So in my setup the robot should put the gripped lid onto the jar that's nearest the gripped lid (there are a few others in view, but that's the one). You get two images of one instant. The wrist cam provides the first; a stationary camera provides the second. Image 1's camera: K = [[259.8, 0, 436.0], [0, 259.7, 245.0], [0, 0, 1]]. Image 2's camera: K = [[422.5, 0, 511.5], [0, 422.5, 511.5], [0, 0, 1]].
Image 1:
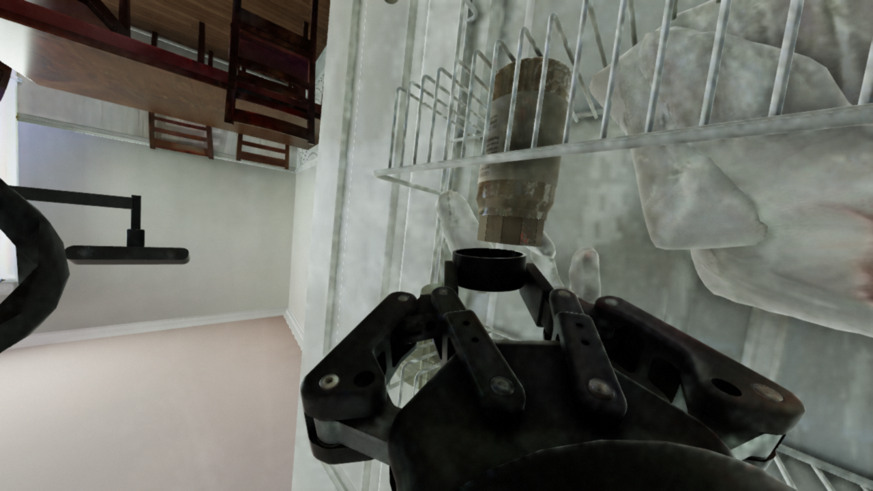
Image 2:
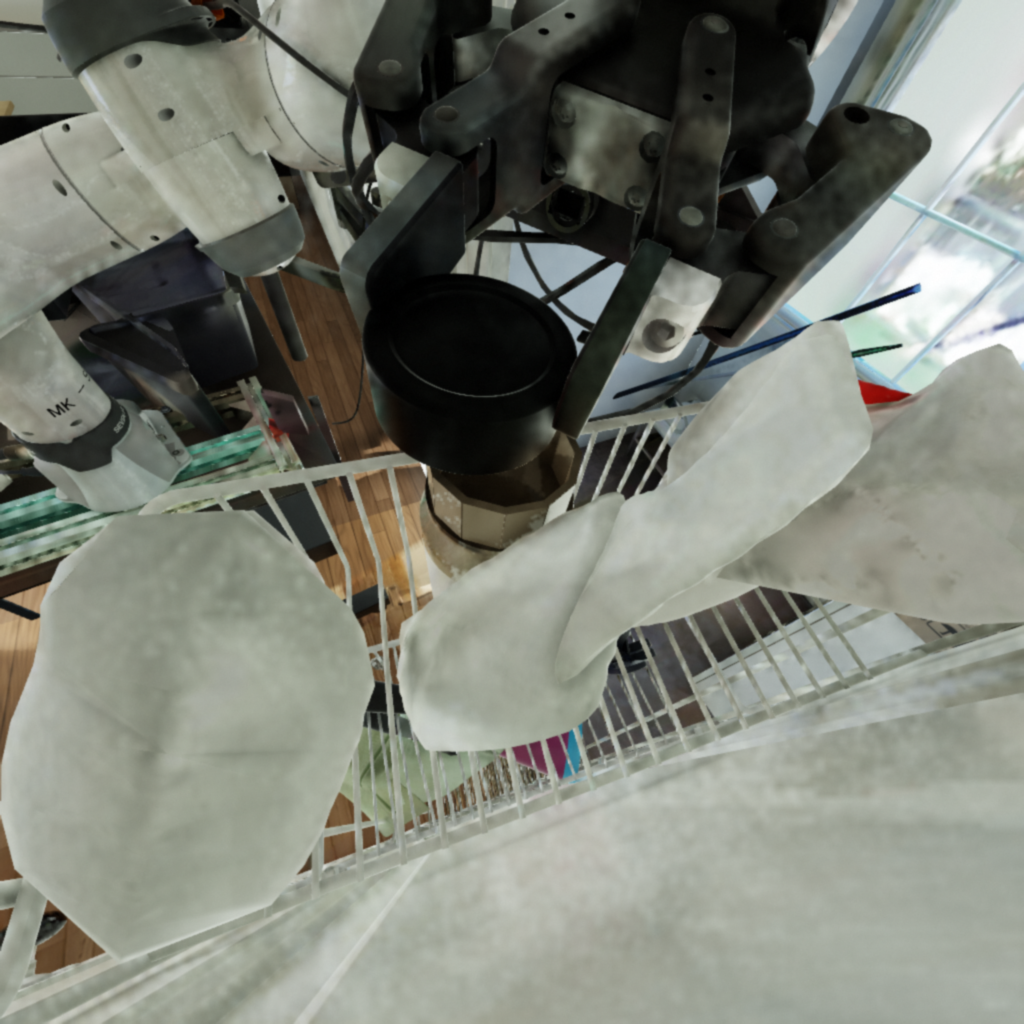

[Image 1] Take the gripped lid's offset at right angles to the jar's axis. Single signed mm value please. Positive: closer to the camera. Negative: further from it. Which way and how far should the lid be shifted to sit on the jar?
-6

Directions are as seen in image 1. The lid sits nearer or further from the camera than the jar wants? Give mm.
Nearer, 6 mm.

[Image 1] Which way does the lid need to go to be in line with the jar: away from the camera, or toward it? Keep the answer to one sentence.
It needs to go away from the camera.

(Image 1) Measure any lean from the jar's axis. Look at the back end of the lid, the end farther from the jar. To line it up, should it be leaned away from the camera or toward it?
Toward it

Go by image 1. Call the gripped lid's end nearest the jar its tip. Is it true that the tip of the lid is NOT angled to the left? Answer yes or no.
no

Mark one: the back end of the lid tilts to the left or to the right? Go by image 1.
right

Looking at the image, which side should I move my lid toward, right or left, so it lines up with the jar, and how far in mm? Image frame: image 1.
Right, 11 mm

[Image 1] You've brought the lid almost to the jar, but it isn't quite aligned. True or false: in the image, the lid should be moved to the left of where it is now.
False
